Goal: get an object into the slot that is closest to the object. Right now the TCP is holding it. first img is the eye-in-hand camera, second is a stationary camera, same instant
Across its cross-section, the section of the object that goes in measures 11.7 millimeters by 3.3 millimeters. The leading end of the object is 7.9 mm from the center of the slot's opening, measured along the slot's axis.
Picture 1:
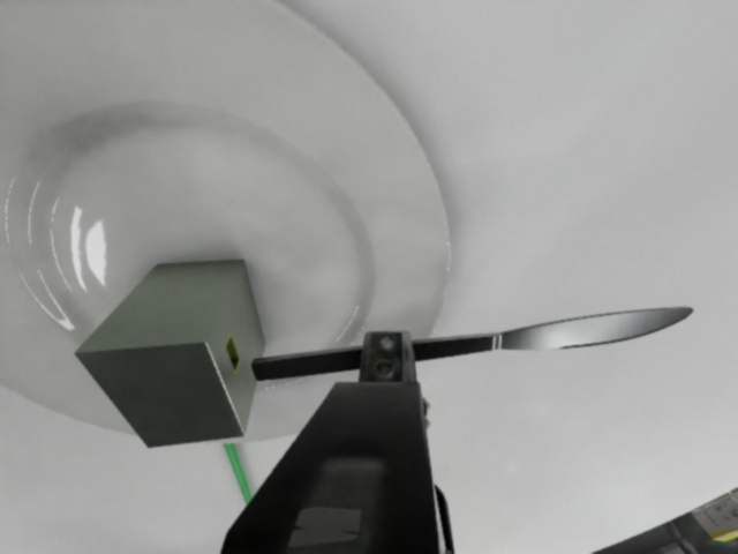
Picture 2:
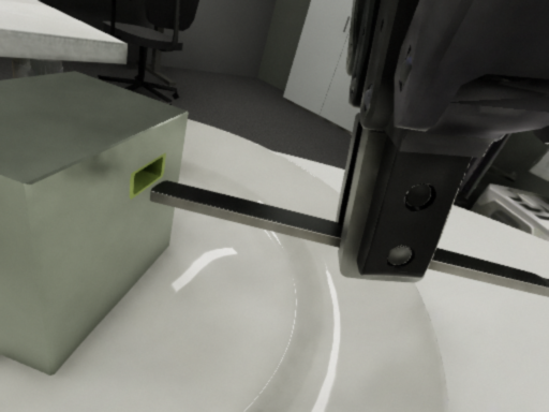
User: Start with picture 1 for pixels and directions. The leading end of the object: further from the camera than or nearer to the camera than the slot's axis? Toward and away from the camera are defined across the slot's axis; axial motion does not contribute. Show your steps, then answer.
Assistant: Picture 1: leading end at (254, 370), slot at (232, 353)
Picture 2: leading end at (156, 189), slot at (148, 175)
Let g be the gap along the axis, d the offset away from picture 1's camera, and s the offset downward in picture 1
s ≈ 8.2 mm
In picture 1 it looks 9.1 mm out along the axis: 0.95 g + 0.32 d - 0.01 s = 9.1
In picture 2 it looks 3.1 mm across the axis (down is positive): 0.97 d - 0.26 s = 3.1
Solving: g = 7.8 mm, d = 5.4 mm
So: further
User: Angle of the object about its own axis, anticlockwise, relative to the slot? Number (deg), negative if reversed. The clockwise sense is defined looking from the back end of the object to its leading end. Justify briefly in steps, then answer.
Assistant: Across its leading end, its midline runs from (251, 360) to (257, 379)
Matched to the slot, that would run from (250, 362) to (258, 377)
So it's rolled about 10° clockwise
So: -10
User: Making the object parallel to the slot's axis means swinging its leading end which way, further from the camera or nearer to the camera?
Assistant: nearer
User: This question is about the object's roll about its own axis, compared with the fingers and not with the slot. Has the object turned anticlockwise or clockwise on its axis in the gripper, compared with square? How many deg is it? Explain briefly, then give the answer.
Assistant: Across its leading end, its midline runs from (251, 360) to (257, 379)
Square in the fingers, that would run from (250, 362) to (258, 378)
So it's rolled about 9° clockwise
So: clockwise, 9°
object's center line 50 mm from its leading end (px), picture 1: (360, 357)
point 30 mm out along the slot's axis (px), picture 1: (300, 347)
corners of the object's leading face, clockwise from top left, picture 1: (252, 358), (258, 377), (256, 381), (249, 362)
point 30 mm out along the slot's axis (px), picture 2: (239, 208)
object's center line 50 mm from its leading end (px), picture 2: (329, 233)
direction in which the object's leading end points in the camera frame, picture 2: [-0.97, -0.24, -0.01]
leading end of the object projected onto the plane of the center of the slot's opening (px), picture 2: (130, 180)
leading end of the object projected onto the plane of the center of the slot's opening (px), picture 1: (236, 371)
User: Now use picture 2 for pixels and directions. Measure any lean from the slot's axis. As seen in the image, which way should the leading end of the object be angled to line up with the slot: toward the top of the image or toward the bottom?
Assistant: top
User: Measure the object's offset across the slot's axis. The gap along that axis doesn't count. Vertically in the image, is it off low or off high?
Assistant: Low
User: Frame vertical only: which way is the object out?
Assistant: Toward the bottom
